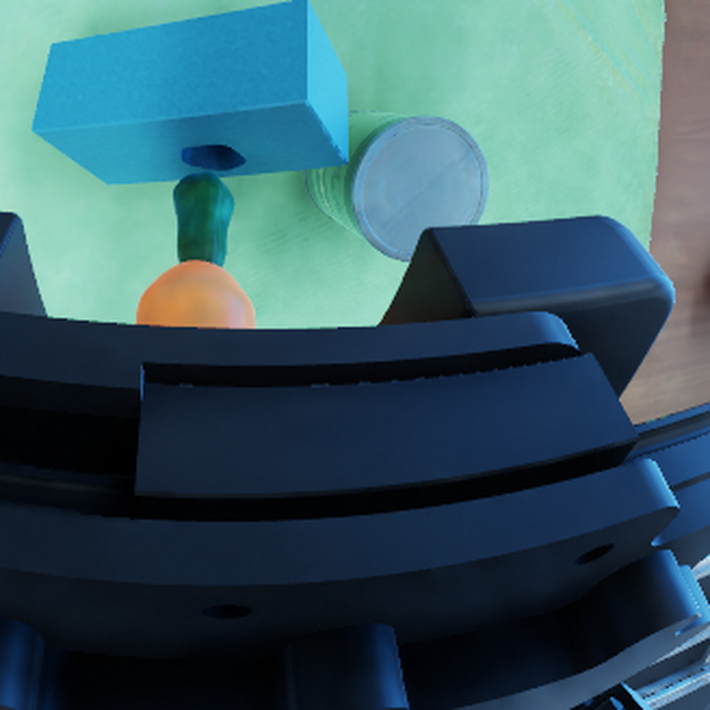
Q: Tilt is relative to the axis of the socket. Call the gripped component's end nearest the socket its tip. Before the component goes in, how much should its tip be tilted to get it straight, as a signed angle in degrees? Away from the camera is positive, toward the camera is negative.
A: -18°

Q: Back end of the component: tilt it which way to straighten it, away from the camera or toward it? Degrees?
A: Away from the camera, 18°

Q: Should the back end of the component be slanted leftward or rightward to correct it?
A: It should be slanted leftward.

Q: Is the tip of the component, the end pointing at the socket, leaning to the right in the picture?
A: No

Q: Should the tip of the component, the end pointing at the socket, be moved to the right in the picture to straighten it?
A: Yes

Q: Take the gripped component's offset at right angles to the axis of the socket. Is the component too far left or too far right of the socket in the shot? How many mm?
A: Left, 2 mm

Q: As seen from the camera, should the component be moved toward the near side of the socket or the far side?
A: near

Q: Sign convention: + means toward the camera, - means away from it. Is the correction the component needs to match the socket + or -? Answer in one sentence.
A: The correction is +.

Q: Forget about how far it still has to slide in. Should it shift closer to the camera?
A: Yes
